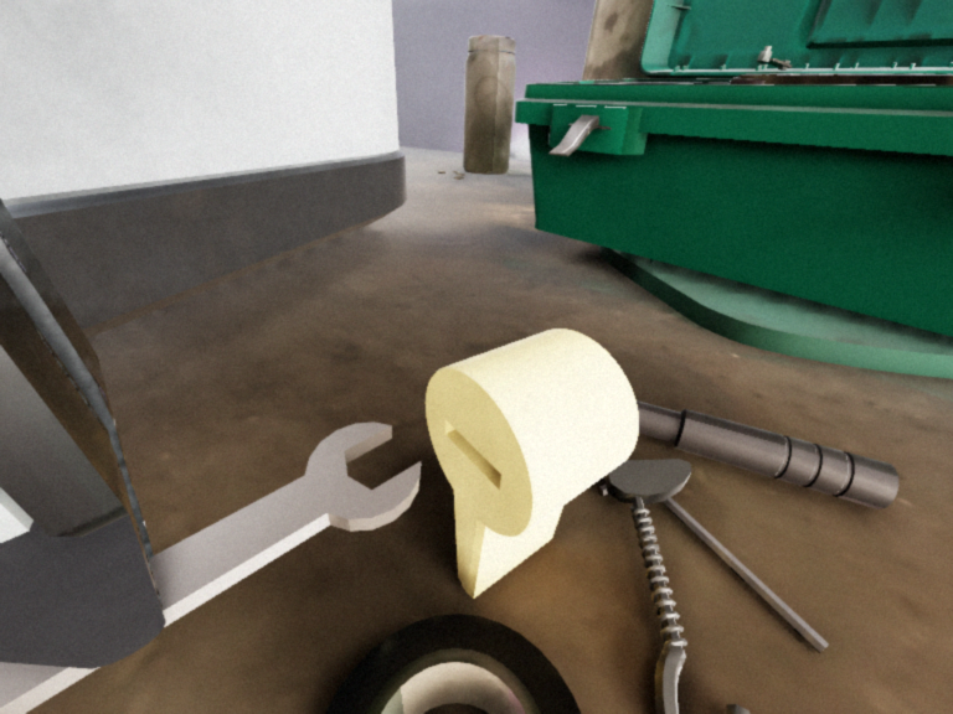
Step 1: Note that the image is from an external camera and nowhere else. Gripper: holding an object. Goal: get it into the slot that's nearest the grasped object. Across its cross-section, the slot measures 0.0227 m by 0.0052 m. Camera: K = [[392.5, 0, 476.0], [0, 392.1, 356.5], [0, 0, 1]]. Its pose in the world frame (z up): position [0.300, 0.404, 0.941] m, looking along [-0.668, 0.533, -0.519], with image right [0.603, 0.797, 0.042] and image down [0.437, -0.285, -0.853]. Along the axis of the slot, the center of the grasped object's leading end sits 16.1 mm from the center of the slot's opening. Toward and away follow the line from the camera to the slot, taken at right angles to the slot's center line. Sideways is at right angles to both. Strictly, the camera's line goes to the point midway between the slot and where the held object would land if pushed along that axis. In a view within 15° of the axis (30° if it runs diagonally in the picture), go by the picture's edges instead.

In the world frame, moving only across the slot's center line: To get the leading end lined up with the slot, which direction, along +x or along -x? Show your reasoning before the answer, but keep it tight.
Move toward the bottom of the picture ≈ 7.1 mm, along [0.76, 0.00, -0.65]
Move to the far side ≈ 5.0 mm, along [-0.65, 0.00, -0.76]
x: 7.1 × 0.76 + 5.0 × -0.65 = 2.1 mm
Final answer: +x

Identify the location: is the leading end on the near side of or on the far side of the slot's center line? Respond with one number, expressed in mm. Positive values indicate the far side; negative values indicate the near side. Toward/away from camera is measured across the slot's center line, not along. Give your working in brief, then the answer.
Leading end at (405, 448), slot at (470, 452)
Gap along the axis ≈ 16.1 mm
Pushed straight in, it lands at (466, 421)
Its miss has a component of 9.3 px to the near side
Scale that way ≈ 1.88 px/mm
Offset = 9.3 / 1.88 = 4.9 mm
Final answer: -4.9

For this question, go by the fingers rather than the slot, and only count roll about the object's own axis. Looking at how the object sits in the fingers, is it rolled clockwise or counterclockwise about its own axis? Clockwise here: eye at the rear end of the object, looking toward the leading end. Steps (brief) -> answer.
Across its leading end, its midline runs from (387, 426) to (425, 473)
Square in the fingers, that would run from (388, 430) to (425, 469)
So it's rolled about 10° clockwise
Final answer: clockwise

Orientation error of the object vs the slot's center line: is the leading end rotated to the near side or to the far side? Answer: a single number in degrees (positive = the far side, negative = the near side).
1

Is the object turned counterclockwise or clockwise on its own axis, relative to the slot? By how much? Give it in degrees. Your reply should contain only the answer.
clockwise, 11°

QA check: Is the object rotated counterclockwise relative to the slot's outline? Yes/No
No

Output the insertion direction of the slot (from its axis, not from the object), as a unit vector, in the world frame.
[0.00, 1.00, 0.00]

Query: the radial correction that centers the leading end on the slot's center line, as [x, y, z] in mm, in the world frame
[2.2, 0.0, -8.3]

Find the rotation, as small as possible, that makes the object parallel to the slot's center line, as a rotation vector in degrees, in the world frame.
[-2, 0, -5]
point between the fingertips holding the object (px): (139, 619)
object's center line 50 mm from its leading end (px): (109, 619)
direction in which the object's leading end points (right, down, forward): [0.75, -0.36, 0.56]
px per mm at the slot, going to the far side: 1.8
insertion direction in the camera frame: [0.80, -0.28, 0.53]
